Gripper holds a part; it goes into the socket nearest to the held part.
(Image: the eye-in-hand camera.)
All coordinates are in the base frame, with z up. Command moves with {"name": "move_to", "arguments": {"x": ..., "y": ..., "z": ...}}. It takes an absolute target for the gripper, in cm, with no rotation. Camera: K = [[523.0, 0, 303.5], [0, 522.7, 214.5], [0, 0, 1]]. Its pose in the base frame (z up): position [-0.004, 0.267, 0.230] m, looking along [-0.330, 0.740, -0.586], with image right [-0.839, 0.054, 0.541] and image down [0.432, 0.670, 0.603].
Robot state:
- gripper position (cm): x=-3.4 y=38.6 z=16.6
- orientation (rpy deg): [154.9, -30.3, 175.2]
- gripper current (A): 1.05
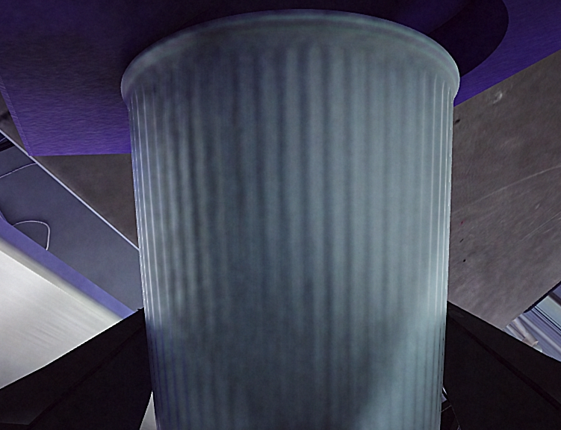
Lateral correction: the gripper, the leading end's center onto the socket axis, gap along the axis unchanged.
{"name": "move_to", "arguments": {"x": -4.3, "y": 38.6, "z": 17.0}}
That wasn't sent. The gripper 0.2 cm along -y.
{"name": "move_to", "arguments": {"x": -3.4, "y": 38.4, "z": 16.6}}
